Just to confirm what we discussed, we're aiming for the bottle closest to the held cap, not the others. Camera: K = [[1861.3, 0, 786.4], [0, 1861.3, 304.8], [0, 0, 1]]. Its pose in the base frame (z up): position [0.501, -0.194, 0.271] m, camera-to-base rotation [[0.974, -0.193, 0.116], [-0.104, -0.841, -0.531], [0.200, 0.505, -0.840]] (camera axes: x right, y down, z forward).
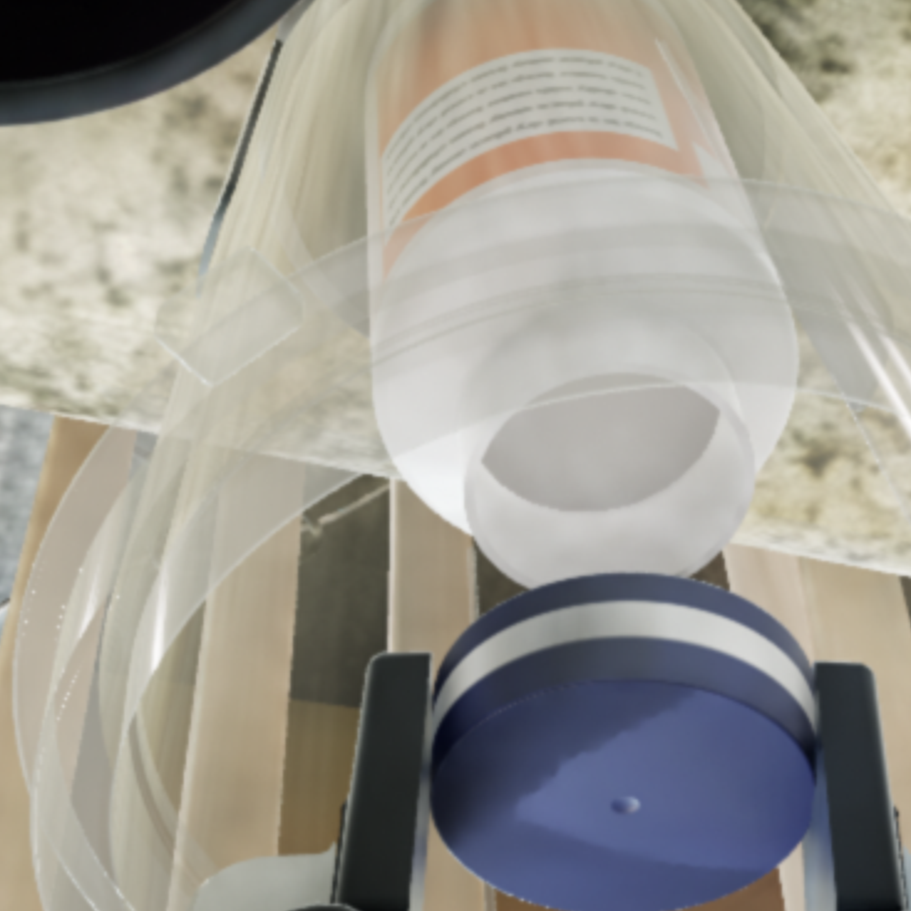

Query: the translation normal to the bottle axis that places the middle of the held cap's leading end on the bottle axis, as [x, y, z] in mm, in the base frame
[2.9, 16.7, 0.0]
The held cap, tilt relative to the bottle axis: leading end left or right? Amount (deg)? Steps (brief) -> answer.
Leading end at (626, 700)
10 mm back along its center line: (625, 777)
If it were straight, that would be at (638, 767)
The difference has a component of 15.0 px left
At about 9.95 px/mm, that's 15.0 / 9.95 = 1.5 mm
Its rear end leans asin(1.5 / 10) = 9° that way, so its leading end points right
Answer: right, 9 degrees
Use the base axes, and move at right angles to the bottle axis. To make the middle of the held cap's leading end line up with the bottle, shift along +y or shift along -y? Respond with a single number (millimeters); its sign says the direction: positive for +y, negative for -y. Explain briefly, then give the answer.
Move right ≈ 2.9 mm, along [1.00, 0.00, 0.00]
Move to the far side ≈ -16.7 mm, along [0.00, -1.00, 0.00]
y: 2.9 × 0.0 + -16.7 × -1.0 = 16.7 mm
Answer: 16.7
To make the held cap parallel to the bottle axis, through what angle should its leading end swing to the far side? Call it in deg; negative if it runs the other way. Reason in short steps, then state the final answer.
Leading end at (626, 700)
10 mm back along its center line: (625, 777)
If it were straight, that would be at (638, 767)
The difference has a component of 8.5 px to the far side
At about 7.13 px/mm, that's 8.5 / 7.13 = 1.2 mm
Its rear end leans asin(1.2 / 10) = 7° that way, so its leading end points to the near side
Answer: 7
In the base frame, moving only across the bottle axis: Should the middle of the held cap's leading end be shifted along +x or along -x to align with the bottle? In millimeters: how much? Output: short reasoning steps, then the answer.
Move right ≈ 2.9 mm, along [1.00, 0.00, 0.00]
Move to the far side ≈ -16.7 mm, along [0.00, -1.00, 0.00]
x: 2.9 × 1.0 + -16.7 × 0.0 = 2.9 mm
Answer: +x, 2.9 mm
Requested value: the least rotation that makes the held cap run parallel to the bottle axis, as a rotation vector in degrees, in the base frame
[-7, 9, 0]
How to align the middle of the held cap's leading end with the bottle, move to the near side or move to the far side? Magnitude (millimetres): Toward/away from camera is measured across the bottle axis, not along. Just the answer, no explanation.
near side, 16.7 mm
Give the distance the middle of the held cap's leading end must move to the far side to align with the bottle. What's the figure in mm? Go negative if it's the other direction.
-16.7
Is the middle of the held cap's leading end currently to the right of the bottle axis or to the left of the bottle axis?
left
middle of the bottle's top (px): (612, 487)
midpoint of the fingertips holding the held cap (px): (626, 721)
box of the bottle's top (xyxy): [463, 362, 755, 602]
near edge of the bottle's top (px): (588, 365)
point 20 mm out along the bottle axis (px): (636, 606)
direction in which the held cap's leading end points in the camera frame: [-0.06, -0.62, 0.78]
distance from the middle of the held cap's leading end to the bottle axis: 16.9 mm
